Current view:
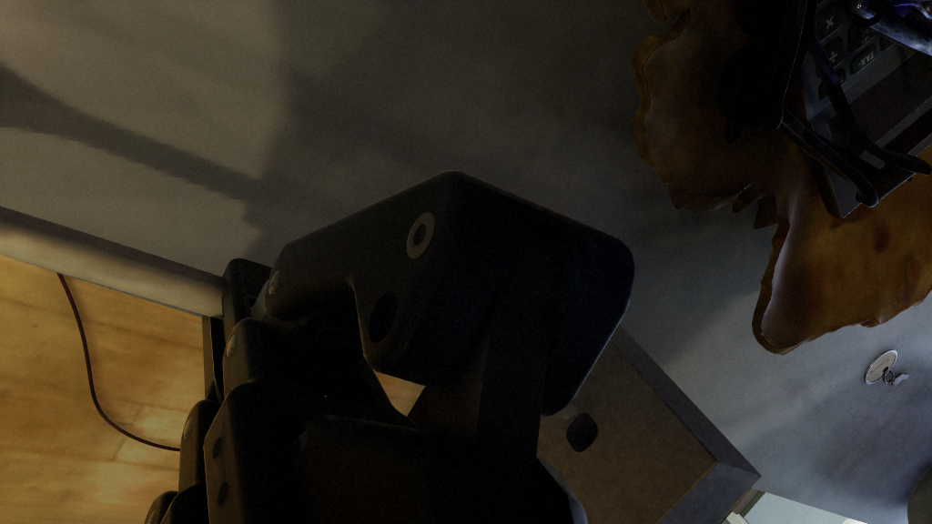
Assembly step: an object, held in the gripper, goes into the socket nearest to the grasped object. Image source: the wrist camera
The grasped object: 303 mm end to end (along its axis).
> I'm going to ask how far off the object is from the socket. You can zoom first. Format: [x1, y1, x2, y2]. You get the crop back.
[510, 330, 650, 470]
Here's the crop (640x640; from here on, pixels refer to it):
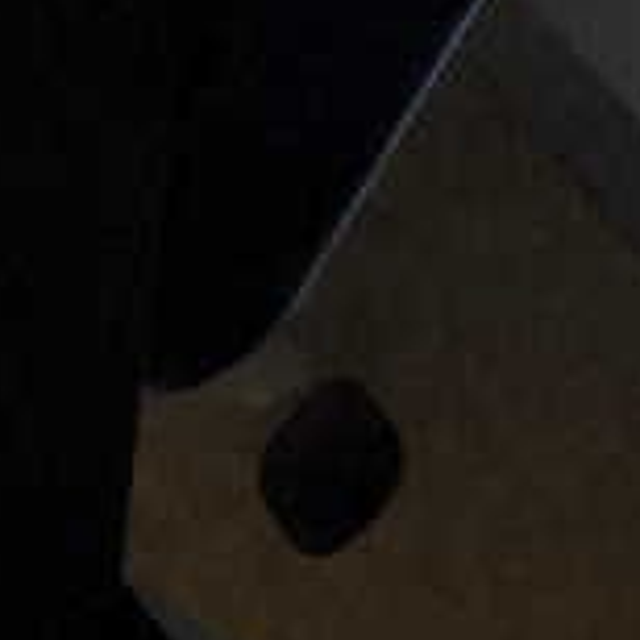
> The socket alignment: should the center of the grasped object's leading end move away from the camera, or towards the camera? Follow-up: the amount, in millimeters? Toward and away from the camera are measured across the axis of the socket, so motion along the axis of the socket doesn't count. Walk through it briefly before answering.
Leading end at (281, 339), socket at (328, 465)
Gap along the axis ≈ 12.7 mm
Pushed straight in, it lands at (381, 373)
Its miss has a component of 27.6 px towards the camera
Scale that way ≈ 9.95 px/mm
Offset = 27.6 / 9.95 = 2.8 mm
So: Away, 2.8 mm
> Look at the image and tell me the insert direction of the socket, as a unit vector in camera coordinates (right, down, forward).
[0.74, 0.35, 0.58]
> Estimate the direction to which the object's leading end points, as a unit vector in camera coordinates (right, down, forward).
[0.79, 0.34, 0.51]
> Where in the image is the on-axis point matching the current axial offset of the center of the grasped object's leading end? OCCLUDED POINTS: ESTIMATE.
(227, 434)
